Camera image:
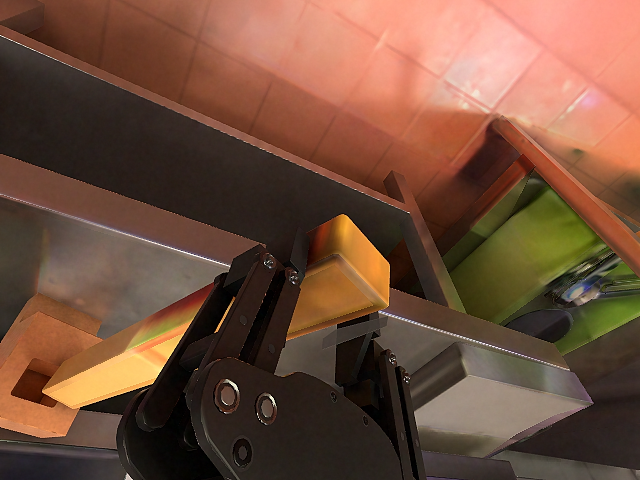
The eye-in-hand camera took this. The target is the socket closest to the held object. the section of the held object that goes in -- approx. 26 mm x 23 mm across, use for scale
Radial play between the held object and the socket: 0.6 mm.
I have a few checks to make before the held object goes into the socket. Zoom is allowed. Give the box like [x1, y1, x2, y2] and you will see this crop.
[0, 280, 190, 470]
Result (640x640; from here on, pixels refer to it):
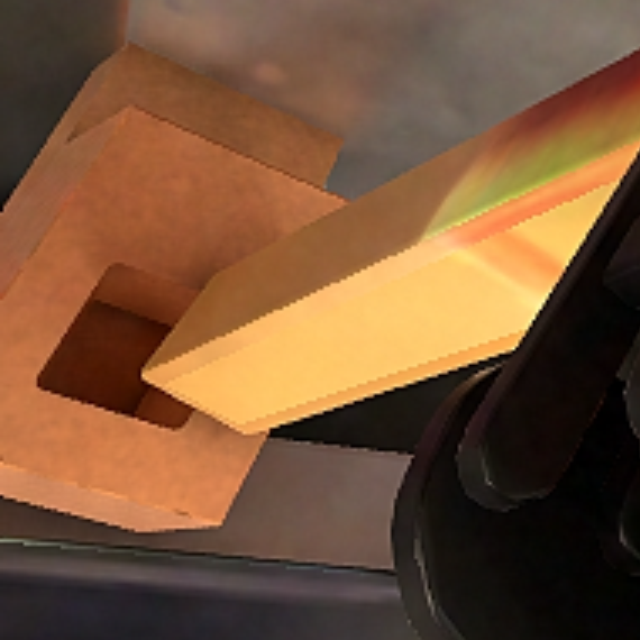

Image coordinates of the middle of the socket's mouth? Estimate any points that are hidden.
(146, 346)

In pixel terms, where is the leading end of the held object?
(231, 354)

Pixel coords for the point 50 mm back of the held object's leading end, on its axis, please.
(357, 301)

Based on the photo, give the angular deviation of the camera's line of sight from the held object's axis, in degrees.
23°

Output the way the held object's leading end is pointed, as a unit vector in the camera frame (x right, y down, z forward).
[-0.79, 0.38, 0.49]

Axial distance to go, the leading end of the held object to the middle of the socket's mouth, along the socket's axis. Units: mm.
3.7 mm

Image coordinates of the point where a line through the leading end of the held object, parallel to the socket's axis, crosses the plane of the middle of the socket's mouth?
(224, 356)

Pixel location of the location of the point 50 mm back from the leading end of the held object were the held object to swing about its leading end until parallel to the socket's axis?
(344, 324)

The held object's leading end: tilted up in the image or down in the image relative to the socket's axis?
down

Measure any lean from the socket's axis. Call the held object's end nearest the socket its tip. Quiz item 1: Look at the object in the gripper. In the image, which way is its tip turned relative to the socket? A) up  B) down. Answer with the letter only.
B

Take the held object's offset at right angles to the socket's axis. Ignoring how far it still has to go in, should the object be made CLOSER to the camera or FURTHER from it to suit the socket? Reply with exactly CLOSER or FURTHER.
CLOSER

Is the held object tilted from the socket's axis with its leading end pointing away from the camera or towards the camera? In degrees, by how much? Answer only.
towards, 3°

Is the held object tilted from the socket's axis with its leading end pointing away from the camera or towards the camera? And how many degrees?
towards, 3°

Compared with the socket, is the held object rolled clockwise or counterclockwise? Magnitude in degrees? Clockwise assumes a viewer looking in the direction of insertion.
clockwise, 9°

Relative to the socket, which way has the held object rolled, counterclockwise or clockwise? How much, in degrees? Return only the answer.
clockwise, 9°
